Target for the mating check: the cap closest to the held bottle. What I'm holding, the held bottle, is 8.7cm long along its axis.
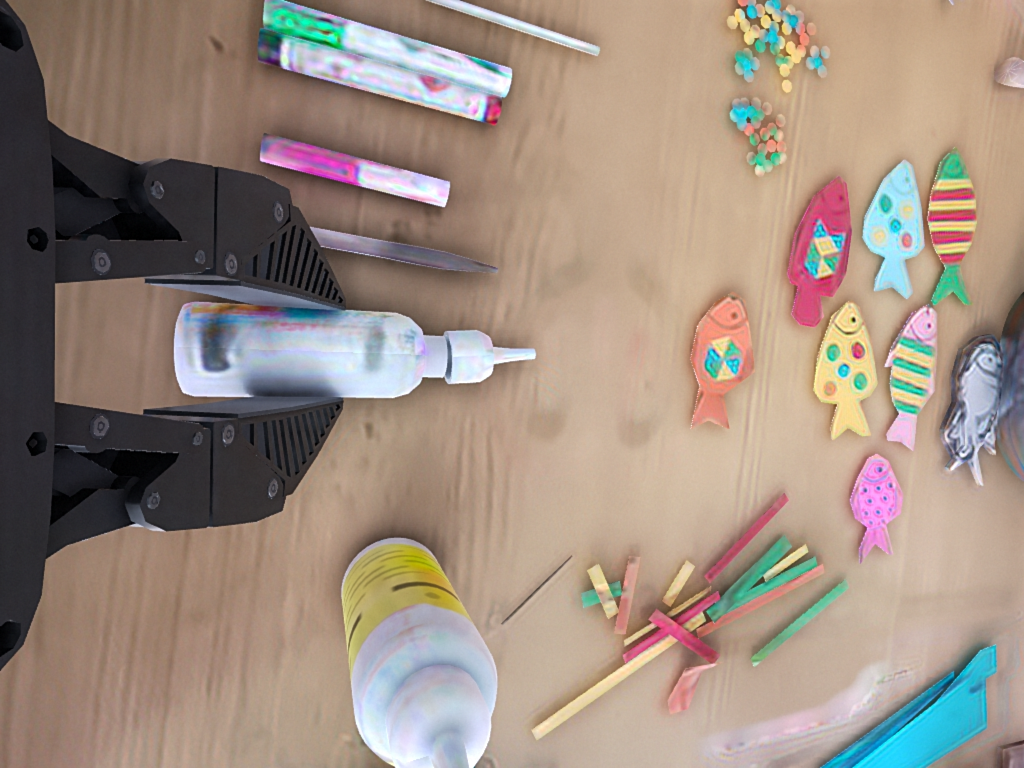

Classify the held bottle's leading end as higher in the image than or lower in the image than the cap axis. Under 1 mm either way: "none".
none
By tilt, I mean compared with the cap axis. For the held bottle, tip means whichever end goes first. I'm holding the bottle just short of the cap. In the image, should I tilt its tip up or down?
Up
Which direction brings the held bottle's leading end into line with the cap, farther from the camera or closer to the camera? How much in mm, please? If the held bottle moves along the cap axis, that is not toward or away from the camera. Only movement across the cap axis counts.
0.1 mm closer
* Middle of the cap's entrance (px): (447, 357)
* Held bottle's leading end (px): (442, 356)
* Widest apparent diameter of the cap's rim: 45 px
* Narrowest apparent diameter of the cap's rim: 9 px
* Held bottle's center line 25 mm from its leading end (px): (374, 354)
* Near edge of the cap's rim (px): (452, 357)
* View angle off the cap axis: 78 deg
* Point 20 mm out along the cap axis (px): (393, 359)
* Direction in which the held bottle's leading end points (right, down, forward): [0.94, 0.01, 0.34]
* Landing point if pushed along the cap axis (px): (447, 356)
